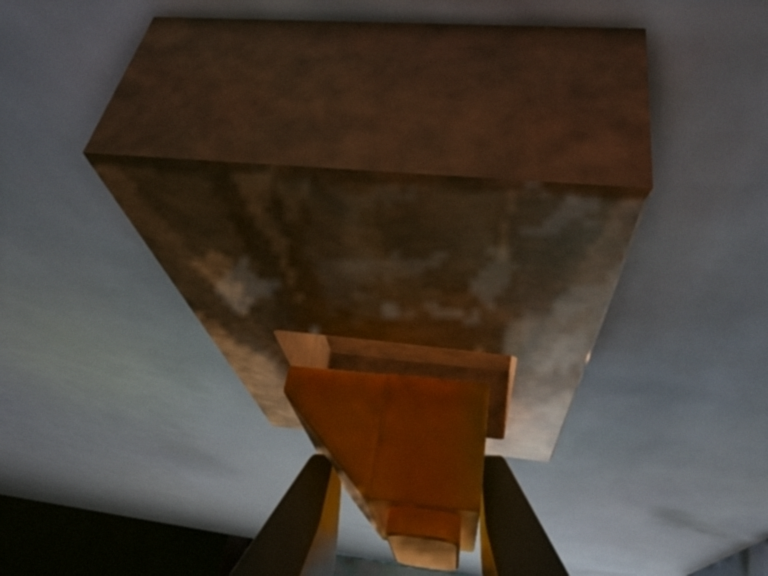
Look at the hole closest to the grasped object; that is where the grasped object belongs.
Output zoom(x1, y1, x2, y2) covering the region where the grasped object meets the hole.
zoom(290, 176, 690, 576)
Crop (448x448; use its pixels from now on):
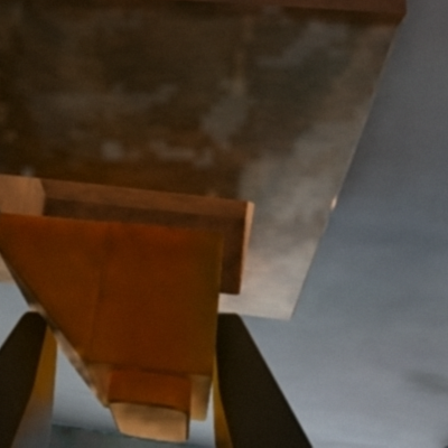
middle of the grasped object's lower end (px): x=116, y=261
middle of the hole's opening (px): x=124, y=240
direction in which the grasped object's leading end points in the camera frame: [0.14, -0.85, 0.50]

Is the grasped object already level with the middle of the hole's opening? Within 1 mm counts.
yes
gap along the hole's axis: 0.0008 m
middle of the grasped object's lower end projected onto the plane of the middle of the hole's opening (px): x=117, y=256

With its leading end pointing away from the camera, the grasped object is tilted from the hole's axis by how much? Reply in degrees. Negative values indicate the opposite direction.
0.0

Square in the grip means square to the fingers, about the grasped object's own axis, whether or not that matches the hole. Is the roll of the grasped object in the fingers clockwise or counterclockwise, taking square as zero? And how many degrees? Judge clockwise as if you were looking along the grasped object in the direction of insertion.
counterclockwise, 0.1°

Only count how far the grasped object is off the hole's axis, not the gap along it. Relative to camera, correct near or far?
Near

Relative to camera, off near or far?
Far

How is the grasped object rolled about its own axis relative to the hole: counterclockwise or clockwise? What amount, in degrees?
clockwise, 0.7°
